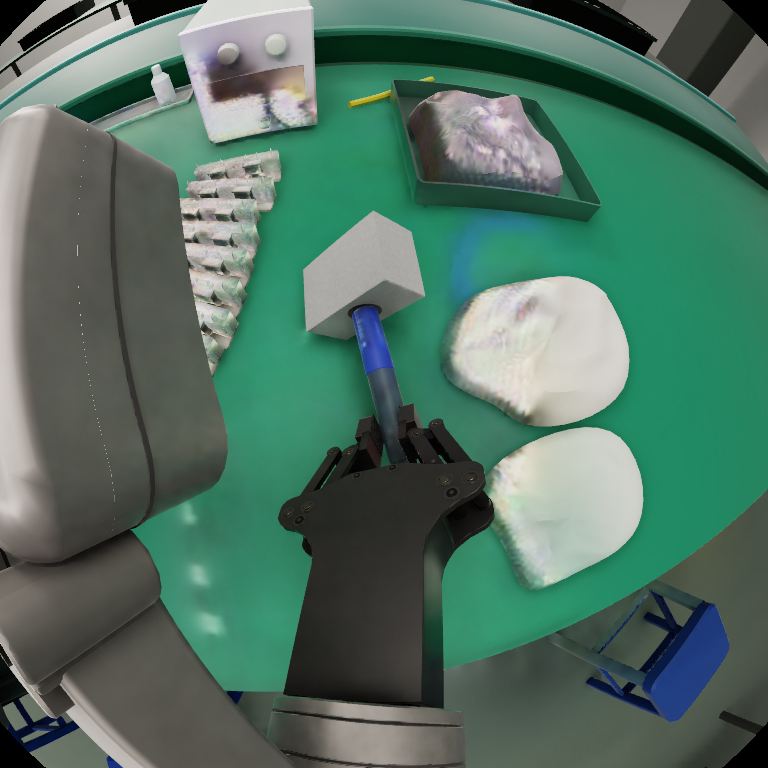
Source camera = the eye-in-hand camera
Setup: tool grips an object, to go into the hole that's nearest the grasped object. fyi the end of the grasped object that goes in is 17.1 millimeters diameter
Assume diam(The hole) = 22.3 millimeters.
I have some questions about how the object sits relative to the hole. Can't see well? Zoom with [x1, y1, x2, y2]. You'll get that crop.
[320, 270, 460, 410]
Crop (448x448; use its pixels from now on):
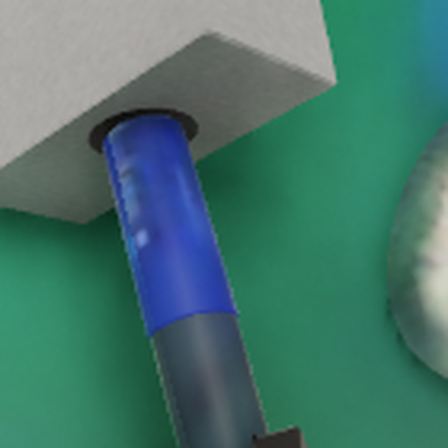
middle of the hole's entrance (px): [143, 134]
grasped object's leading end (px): [141, 133]
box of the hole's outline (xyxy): [88, 108, 197, 158]
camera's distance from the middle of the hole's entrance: 23.0 cm
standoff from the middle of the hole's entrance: 1.2 mm
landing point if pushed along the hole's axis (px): [141, 128]
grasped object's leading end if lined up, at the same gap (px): [143, 139]
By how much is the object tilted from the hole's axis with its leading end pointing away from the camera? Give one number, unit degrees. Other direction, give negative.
1
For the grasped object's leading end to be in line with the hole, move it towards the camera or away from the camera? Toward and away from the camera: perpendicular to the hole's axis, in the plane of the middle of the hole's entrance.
away
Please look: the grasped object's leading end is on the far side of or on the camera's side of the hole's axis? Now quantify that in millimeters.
camera's side, 3.1 mm
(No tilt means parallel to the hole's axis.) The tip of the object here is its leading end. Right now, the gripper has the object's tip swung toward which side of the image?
Left
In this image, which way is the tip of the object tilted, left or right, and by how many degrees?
Left, 7 degrees
